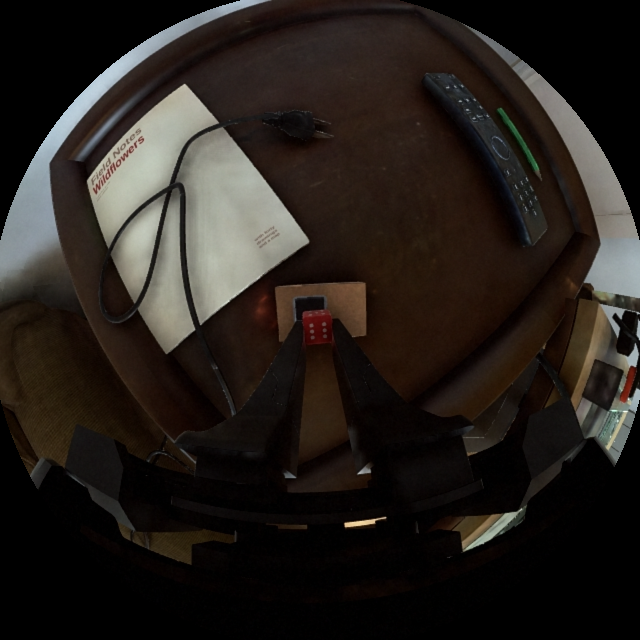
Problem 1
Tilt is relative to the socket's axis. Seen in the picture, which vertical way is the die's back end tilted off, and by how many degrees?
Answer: Down, 5°
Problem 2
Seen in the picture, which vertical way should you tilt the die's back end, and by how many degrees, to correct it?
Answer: Up, 5°
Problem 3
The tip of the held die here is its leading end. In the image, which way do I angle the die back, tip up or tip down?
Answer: Tip down
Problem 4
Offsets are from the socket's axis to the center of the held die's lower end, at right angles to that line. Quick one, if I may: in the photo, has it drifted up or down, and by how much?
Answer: Down, 5 mm
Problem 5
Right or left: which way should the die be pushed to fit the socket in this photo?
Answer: It should be pushed to the left.
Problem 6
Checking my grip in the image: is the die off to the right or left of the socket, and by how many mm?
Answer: Right, 3 mm
